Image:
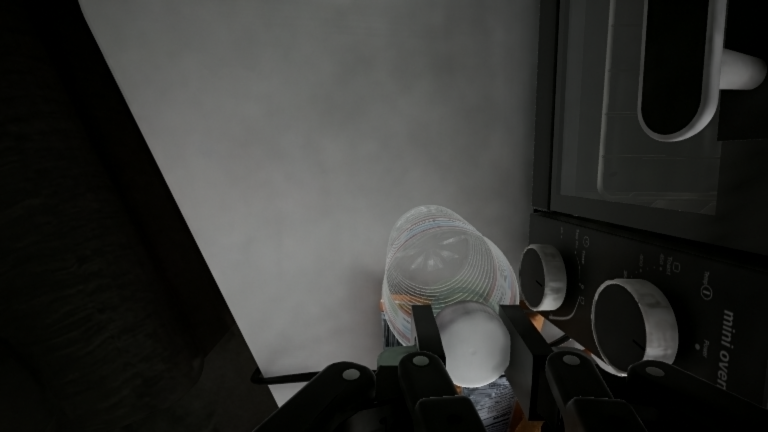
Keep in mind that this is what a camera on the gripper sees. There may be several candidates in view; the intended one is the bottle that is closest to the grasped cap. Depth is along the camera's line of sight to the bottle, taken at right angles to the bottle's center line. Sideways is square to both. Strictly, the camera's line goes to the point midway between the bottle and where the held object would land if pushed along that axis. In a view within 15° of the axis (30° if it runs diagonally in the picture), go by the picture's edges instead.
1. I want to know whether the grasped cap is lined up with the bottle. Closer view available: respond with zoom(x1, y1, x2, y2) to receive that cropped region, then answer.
zoom(400, 250, 540, 390)
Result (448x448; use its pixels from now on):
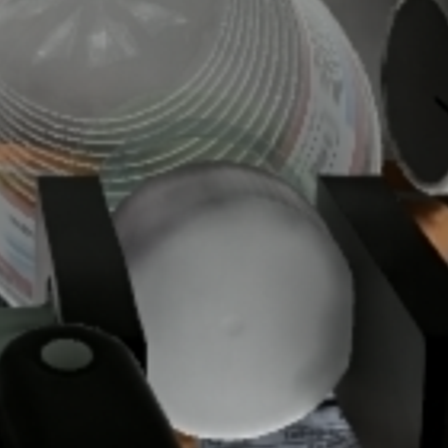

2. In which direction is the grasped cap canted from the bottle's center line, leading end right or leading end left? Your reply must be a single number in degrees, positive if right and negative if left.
-1

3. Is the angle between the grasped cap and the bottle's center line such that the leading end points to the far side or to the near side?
Near side

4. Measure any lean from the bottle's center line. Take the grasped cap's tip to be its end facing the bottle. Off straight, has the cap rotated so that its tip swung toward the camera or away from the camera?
Toward the camera
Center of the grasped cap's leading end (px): [212, 278]
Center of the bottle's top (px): [196, 235]
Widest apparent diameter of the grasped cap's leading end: 248 px
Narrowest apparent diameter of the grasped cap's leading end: 229 px
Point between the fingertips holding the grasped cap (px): [203, 248]
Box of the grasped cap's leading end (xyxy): [88, 160, 335, 392]
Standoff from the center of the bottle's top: 13.1 mm
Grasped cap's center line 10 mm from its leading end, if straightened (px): [227, 315]
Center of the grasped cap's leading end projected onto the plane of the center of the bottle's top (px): [195, 235]
